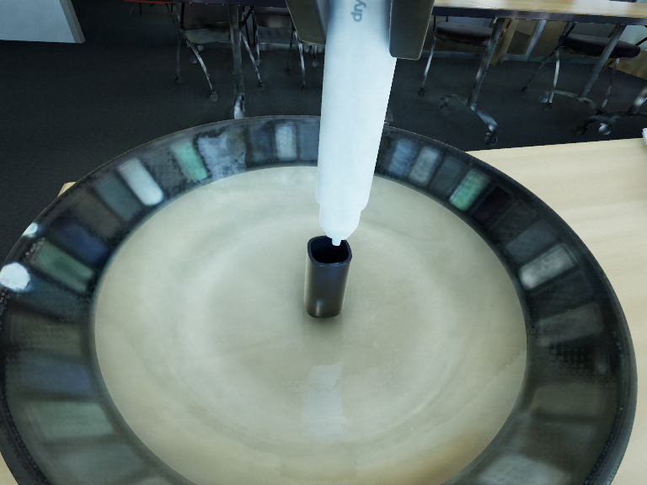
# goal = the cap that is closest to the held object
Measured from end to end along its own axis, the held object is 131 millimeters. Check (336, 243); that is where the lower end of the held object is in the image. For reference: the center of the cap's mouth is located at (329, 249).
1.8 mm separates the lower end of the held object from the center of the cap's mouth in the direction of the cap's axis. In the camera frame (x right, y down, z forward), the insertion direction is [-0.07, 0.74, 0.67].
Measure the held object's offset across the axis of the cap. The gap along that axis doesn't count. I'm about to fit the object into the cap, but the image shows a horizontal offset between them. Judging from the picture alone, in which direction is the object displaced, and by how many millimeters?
Right, 2.4 mm.
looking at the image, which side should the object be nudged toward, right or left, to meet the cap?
left
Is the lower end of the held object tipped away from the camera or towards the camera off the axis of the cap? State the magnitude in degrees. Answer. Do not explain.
4° away
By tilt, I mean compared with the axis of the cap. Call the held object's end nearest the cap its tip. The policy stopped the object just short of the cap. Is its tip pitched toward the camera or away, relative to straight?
Its tip is pitched away from the camera.
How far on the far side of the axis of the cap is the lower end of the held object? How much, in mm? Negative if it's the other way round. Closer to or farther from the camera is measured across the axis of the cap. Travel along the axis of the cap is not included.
+2.0
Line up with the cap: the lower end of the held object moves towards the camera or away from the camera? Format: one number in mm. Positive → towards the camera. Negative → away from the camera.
+2.0
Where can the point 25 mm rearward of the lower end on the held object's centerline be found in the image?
(342, 194)
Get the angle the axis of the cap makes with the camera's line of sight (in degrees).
47
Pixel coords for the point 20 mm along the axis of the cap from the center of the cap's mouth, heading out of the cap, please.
(333, 209)
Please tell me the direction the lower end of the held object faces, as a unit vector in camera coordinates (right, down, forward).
[-0.06, 0.69, 0.72]
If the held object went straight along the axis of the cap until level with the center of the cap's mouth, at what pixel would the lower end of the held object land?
(335, 247)
